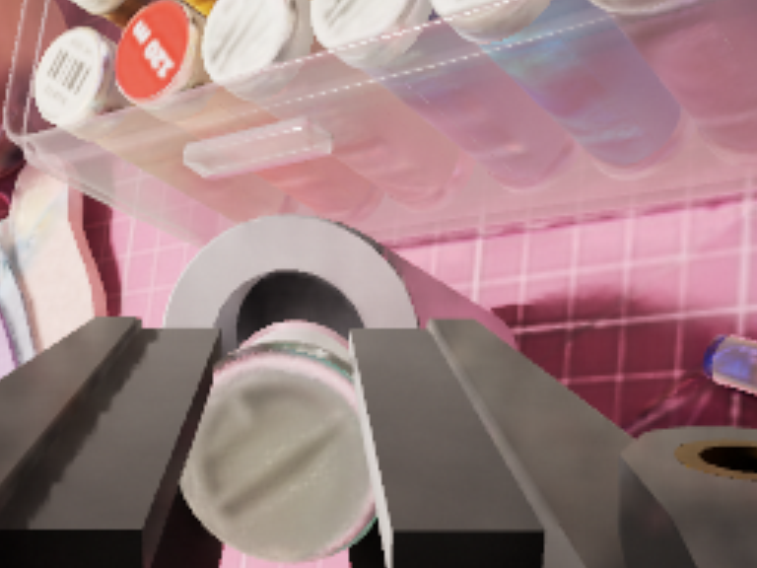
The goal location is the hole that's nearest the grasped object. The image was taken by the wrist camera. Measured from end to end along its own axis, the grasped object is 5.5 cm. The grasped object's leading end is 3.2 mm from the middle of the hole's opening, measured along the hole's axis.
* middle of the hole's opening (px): (290, 349)
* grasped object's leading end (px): (299, 394)
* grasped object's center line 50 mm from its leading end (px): (280, 433)
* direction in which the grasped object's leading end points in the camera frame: [0.01, -0.16, 0.99]
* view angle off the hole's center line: 8°
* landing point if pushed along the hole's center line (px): (301, 391)

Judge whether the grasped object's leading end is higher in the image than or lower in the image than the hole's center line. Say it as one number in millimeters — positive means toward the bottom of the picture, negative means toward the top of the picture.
5.7

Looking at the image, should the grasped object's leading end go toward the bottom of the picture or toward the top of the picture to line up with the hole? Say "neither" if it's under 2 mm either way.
up

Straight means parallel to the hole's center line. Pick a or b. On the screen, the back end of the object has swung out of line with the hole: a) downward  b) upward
b

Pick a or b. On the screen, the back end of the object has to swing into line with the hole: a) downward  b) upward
a

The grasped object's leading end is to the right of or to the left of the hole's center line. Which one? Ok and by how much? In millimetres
right, 1.5 mm

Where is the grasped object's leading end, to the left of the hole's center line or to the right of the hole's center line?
right
